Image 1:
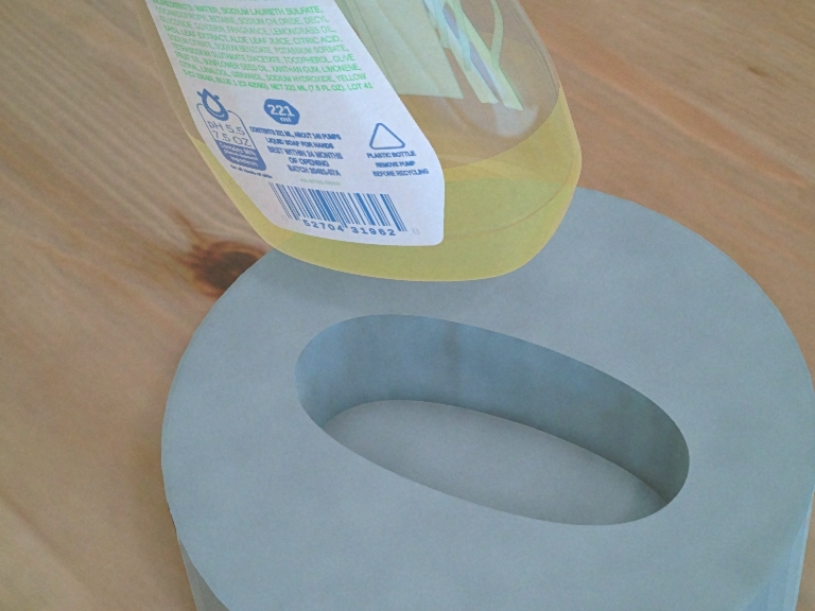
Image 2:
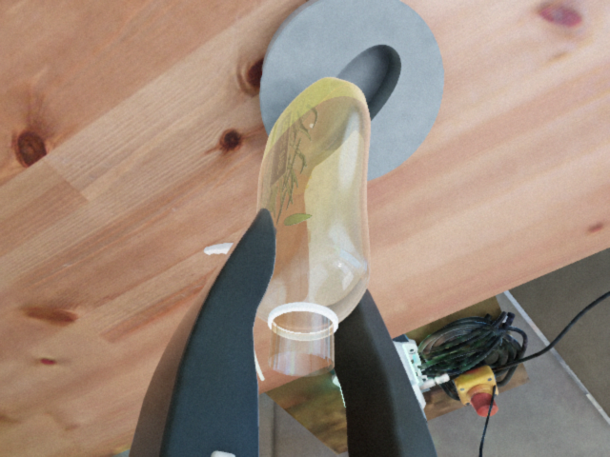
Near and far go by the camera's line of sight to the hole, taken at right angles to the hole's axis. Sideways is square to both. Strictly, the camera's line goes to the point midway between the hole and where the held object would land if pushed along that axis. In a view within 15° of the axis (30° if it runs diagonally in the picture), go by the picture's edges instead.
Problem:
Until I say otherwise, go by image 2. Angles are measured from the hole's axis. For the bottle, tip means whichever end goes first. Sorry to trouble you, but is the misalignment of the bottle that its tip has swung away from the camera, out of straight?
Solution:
No

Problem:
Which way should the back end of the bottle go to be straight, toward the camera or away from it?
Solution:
Toward the camera, by 9°.

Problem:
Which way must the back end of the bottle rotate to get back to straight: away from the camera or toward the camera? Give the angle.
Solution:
Toward the camera, 9°

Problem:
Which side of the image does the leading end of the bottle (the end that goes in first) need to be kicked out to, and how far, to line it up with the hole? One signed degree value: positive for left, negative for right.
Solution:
14°

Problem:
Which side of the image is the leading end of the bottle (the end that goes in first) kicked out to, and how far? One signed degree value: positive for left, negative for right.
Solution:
-14°

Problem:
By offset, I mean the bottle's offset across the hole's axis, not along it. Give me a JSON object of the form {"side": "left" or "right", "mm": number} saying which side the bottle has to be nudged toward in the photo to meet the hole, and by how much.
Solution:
{"side": "right", "mm": 28}
